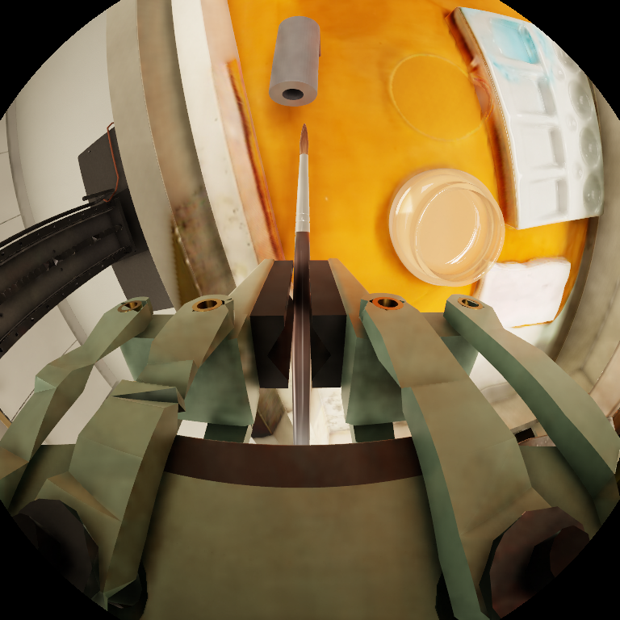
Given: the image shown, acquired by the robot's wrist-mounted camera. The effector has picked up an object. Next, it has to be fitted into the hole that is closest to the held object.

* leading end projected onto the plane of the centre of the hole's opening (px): (305, 113)
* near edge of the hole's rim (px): (293, 88)

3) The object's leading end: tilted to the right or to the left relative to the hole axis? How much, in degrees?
left, 1 deg
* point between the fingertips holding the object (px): (301, 286)
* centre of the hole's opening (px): (292, 94)

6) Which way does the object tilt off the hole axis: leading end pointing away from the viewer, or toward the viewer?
away

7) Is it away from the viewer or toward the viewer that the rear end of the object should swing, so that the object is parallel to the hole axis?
away
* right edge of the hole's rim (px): (303, 95)
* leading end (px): (304, 123)

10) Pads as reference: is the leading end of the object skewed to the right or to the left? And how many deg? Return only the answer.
right, 1 deg
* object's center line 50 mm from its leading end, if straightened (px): (300, 223)
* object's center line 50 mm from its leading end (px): (302, 221)
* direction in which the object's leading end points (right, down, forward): [0.01, -0.99, -0.13]

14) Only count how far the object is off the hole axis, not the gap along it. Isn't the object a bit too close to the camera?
No
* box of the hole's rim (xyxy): [282, 88, 303, 100]
